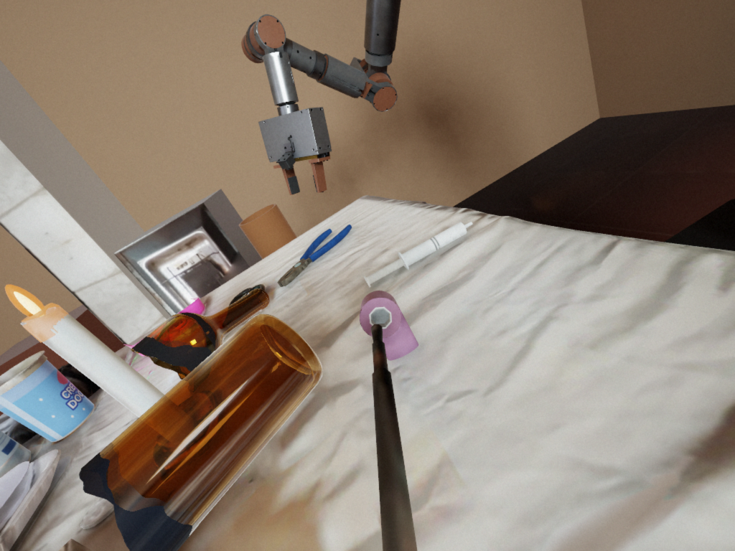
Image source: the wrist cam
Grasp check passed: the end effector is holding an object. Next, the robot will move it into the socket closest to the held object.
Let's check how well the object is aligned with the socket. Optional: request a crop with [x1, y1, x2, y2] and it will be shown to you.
[330, 280, 430, 380]
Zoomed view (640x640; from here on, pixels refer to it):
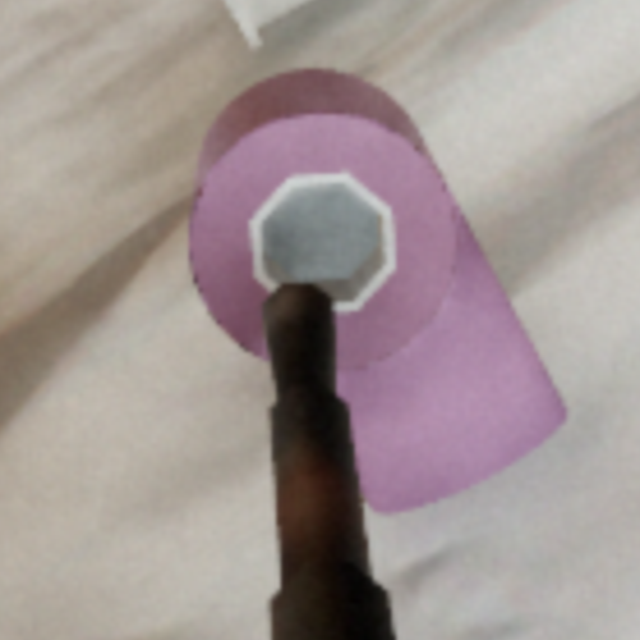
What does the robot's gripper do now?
Swing the object's tail end 13° toward the top of the picture, pivoting on its leading end. Move the object 3 mm to the right. Then push it straight in.
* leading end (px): (297, 309)
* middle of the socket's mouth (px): (323, 244)
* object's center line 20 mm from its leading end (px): (309, 421)
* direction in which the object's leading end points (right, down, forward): [-0.02, -0.31, 0.95]
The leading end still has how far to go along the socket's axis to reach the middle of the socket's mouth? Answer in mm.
Hard to tell from nearly end-on: about 21 to 45 mm. A side view would help.
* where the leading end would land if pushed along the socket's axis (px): (291, 248)
